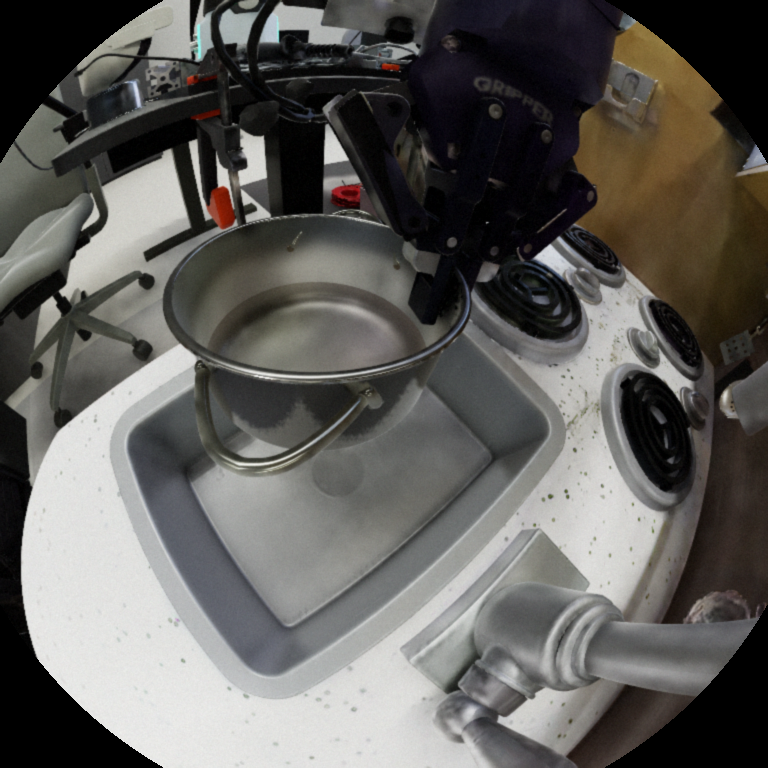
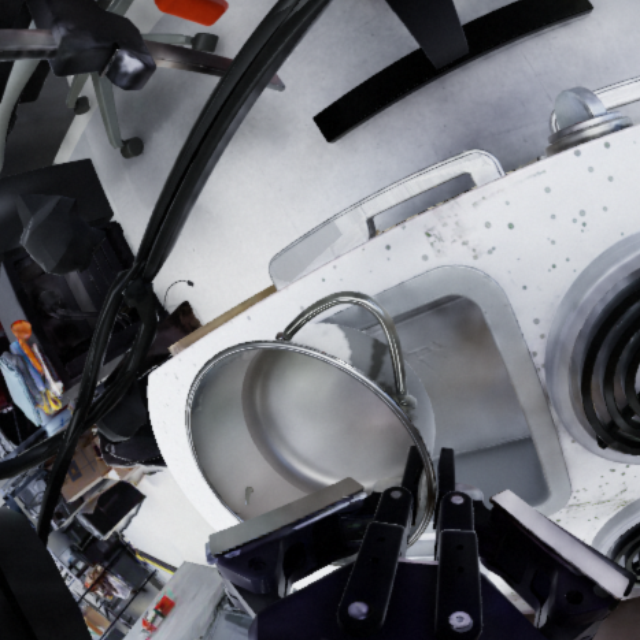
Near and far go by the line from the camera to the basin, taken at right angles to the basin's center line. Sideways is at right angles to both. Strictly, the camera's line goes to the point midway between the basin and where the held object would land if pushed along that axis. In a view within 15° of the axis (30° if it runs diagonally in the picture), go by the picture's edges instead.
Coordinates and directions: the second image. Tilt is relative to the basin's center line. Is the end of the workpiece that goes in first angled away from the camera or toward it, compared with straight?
away
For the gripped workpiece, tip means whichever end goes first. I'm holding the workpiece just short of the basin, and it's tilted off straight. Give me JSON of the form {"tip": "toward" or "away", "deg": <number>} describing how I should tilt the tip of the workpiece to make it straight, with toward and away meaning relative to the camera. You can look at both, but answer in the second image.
{"tip": "toward", "deg": 9.5}
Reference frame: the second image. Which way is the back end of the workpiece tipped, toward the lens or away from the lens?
Toward the lens
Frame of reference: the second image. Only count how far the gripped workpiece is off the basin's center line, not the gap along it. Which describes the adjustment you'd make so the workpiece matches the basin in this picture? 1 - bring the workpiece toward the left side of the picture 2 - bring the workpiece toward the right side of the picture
2
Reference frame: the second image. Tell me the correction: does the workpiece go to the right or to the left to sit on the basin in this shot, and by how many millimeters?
To the right, 24.4 millimeters
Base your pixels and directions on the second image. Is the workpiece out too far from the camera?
No
